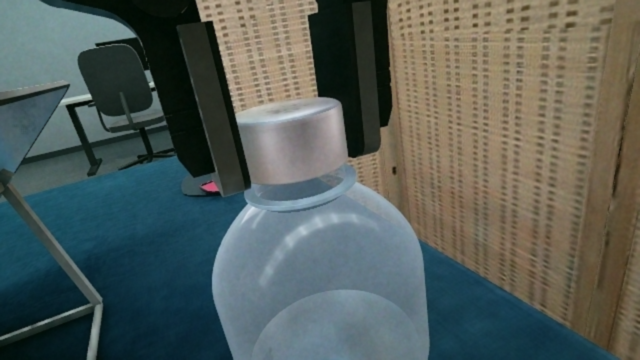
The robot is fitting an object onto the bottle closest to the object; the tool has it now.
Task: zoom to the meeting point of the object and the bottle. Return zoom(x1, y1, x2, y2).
zoom(160, 40, 390, 270)
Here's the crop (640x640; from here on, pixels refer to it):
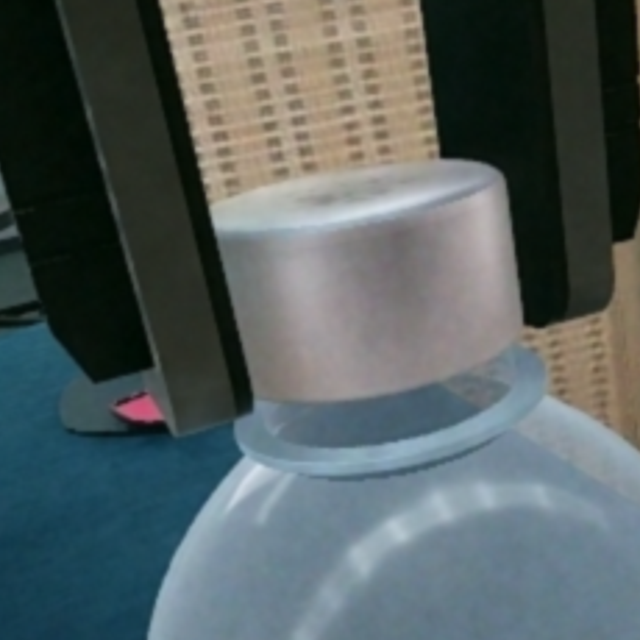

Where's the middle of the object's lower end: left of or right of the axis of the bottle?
Left

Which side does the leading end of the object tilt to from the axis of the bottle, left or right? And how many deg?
1 deg left

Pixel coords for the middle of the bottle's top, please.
(389, 390)

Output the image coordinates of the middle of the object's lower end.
(371, 343)

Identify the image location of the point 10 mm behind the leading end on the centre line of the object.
(353, 243)

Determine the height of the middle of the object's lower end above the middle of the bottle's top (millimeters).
5

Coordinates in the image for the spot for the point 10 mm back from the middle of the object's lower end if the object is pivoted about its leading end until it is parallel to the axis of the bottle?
(351, 244)
